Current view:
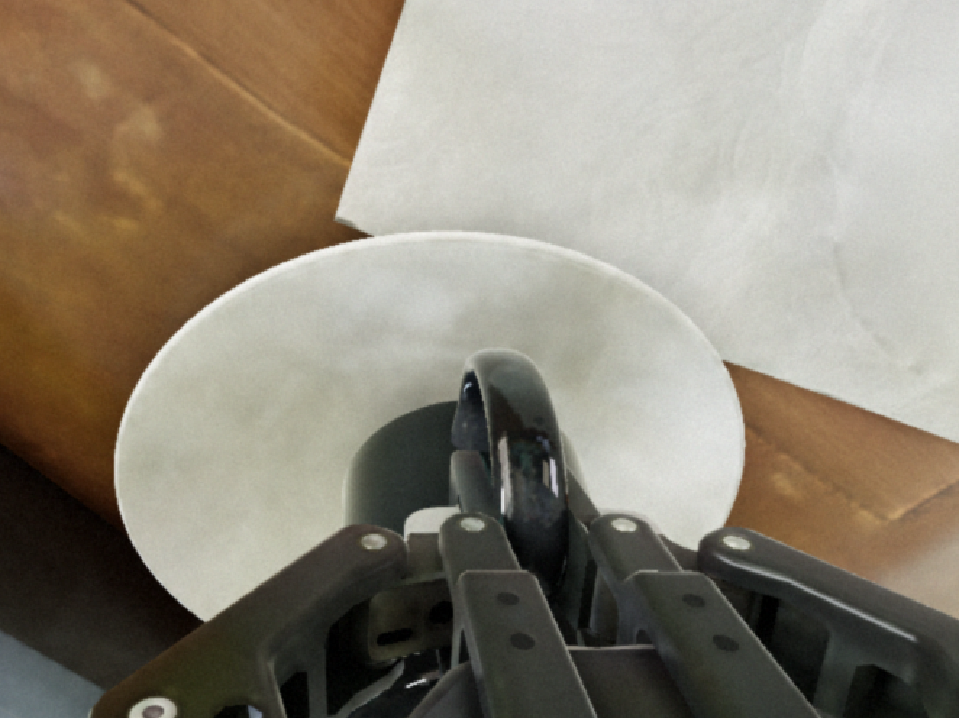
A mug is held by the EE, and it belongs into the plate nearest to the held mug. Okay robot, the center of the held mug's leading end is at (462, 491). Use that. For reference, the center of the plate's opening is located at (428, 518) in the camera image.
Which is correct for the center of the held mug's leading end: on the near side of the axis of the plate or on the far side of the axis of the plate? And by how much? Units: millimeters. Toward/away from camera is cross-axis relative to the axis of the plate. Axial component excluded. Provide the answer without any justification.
15 mm to the near side
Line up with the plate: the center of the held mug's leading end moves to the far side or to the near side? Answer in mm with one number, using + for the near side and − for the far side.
-15
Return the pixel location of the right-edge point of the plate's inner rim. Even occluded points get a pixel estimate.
(727, 488)
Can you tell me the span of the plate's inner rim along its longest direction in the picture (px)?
610
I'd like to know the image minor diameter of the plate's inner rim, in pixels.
427
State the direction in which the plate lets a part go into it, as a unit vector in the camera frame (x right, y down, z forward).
[-0.04, -0.63, 0.77]
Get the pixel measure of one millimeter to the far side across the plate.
1.9
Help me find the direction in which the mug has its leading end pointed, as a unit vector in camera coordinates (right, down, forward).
[-0.03, -0.63, 0.78]
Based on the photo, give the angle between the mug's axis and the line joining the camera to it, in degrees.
45
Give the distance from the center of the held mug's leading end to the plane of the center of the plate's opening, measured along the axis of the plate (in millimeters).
2
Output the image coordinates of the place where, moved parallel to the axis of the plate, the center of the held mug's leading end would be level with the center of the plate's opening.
(461, 486)
